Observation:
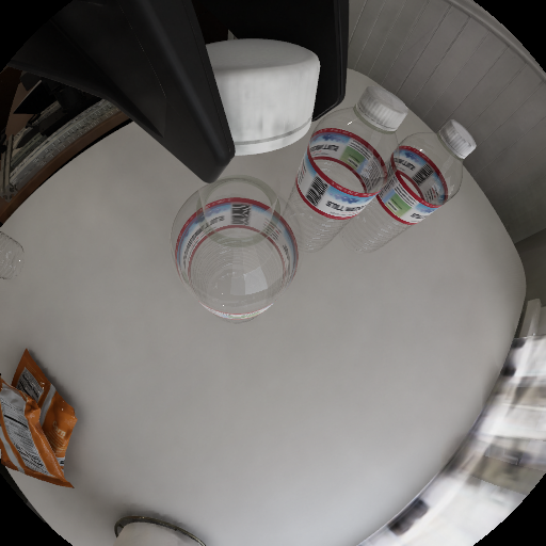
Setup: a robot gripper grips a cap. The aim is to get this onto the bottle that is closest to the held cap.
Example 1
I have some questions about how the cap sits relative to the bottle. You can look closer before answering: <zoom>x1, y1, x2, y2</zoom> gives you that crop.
<zoom>50, 20, 390, 360</zoom>
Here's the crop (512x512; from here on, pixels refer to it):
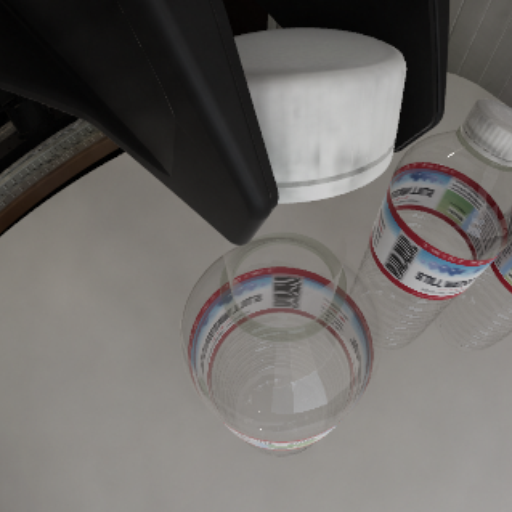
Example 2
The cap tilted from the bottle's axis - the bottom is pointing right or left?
right
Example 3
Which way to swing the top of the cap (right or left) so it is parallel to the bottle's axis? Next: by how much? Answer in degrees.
right, 6°
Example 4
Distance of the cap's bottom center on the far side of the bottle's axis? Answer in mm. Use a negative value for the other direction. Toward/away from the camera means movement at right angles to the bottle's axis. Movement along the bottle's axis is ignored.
0
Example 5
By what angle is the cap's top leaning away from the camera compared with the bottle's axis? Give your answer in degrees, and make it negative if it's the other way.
6
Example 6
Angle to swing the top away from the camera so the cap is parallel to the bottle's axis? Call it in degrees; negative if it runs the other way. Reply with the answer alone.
-6
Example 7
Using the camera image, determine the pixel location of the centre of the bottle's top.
[283, 280]
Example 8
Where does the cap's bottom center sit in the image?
[291, 142]
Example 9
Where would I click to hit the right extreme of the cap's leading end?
[392, 143]
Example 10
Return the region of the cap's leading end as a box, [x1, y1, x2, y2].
[192, 104, 392, 202]
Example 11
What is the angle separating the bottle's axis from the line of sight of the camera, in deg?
32°
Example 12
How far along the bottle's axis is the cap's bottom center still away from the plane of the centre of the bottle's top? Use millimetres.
38 mm
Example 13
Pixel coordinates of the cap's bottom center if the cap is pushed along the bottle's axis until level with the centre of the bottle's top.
[284, 279]
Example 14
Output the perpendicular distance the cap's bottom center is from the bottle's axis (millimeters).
0 mm
